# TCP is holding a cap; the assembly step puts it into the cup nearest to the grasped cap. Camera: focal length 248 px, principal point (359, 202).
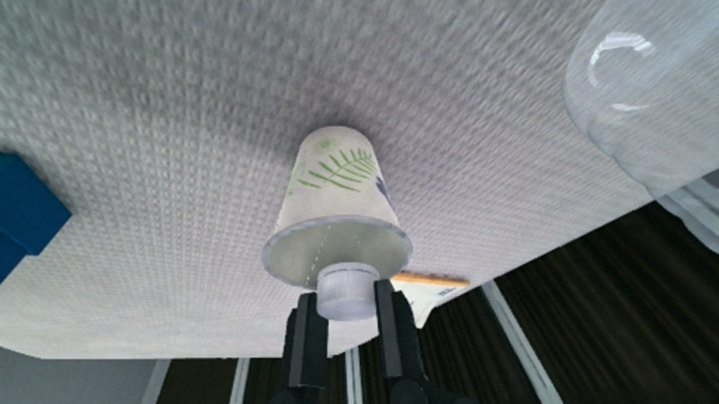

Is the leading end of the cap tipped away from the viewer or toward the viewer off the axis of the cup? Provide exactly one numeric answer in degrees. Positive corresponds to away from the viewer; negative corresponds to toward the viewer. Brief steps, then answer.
Leading end at (348, 276)
10 mm back along its center line: (349, 295)
If it were straight, that would be at (349, 295)
The difference has a component of 0.2 px toward the viewer
At about 0.71 px/mm, that's 0.2 / 0.71 = 0.3 mm
Its tail end leans asin(0.3 / 10) = 2° that way, so its leading end points away from the viewer
=> 2
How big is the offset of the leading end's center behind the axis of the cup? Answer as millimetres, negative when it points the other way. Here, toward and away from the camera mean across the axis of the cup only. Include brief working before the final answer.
Leading end at (348, 276), cup at (341, 263)
Gap along the axis ≈ 1.1 mm
Pushed straight in, it lands at (348, 274)
Its miss has a component of 11.2 px away from the viewer
Scale that way ≈ 0.86 px/mm
Offset = 11.2 / 0.86 = 13.0 mm
=> 13.0
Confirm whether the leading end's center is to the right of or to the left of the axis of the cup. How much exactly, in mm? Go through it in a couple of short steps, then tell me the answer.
Leading end at (348, 276), cup at (341, 263)
Gap along the axis ≈ 1.1 mm
Pushed straight in, it lands at (348, 274)
Its miss has a component of 6.9 px to the right
Scale that way ≈ 1.97 px/mm
Offset = 6.9 / 1.97 = 3.5 mm
=> 3.5 mm right
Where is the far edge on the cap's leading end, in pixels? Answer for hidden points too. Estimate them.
(349, 289)
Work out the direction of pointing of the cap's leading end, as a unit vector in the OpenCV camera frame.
[-0.04, -0.74, 0.67]
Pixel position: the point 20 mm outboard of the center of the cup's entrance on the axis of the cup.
(342, 306)
